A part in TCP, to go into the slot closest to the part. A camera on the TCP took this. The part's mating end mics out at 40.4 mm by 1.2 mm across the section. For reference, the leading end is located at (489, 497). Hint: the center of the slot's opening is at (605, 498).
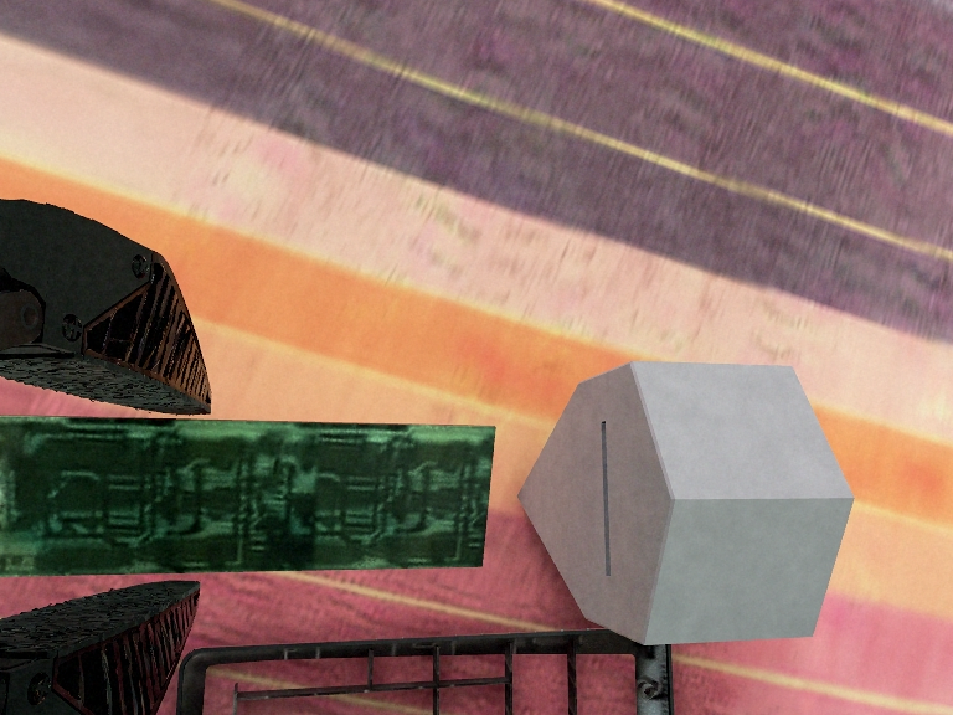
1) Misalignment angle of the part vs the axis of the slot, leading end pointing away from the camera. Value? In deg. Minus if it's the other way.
1
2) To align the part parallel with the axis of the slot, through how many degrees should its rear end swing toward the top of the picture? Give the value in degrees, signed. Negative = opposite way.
0
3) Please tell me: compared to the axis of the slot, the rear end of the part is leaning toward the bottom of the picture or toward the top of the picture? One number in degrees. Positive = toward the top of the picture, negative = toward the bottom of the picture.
0
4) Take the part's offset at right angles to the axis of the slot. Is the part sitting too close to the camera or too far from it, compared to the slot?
Too far
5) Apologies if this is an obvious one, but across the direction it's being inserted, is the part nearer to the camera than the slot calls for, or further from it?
further
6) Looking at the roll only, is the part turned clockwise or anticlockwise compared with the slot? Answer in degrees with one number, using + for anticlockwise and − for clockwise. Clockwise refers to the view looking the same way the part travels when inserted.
-22
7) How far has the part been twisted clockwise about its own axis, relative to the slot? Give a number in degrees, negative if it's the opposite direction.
22
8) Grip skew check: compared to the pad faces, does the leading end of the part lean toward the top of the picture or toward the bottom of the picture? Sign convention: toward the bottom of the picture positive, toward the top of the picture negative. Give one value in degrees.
0
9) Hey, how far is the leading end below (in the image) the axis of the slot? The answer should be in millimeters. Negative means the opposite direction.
-0.4
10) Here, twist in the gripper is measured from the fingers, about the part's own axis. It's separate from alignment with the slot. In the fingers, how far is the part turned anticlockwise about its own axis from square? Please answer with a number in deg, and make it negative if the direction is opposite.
-21
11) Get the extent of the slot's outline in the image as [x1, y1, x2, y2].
[601, 420, 610, 578]
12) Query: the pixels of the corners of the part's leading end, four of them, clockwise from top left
(495, 425), (496, 426), (483, 567), (482, 565)
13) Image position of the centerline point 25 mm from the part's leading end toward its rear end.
(397, 497)
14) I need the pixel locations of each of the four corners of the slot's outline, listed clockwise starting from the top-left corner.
(601, 421), (605, 420), (610, 578), (606, 576)
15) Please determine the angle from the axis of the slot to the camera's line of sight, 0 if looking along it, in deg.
68
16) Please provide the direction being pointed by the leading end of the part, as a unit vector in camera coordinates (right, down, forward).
[0.97, 0.04, 0.23]
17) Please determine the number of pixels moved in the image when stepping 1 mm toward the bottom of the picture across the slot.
3.7
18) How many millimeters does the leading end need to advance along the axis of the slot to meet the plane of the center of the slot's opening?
32.6 mm
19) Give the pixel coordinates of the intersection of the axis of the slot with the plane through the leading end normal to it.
(491, 498)
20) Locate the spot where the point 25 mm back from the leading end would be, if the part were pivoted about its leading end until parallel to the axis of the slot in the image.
(396, 498)
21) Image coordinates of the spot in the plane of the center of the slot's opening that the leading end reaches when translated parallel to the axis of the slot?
(602, 496)
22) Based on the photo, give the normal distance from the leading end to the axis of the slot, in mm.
2.5
